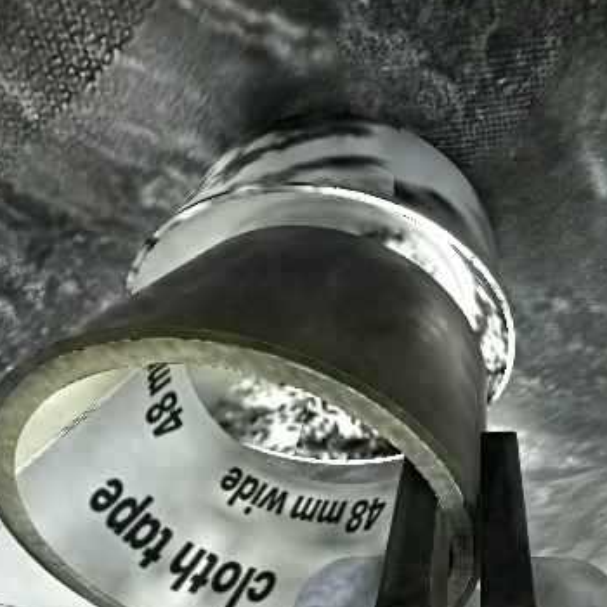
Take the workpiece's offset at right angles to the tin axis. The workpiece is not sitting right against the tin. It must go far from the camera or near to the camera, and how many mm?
Far from the camera, by 11.6 mm.

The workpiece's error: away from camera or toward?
Toward the camera.

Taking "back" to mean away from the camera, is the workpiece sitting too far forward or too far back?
too far forward

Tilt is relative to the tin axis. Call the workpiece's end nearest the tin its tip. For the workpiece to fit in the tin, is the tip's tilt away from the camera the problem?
Yes

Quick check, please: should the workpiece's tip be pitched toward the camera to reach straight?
Yes

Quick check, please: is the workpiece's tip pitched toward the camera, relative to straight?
No

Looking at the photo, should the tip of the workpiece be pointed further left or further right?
It should be pointed further left.

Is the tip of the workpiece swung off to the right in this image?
Yes.

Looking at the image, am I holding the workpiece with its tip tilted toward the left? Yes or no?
No
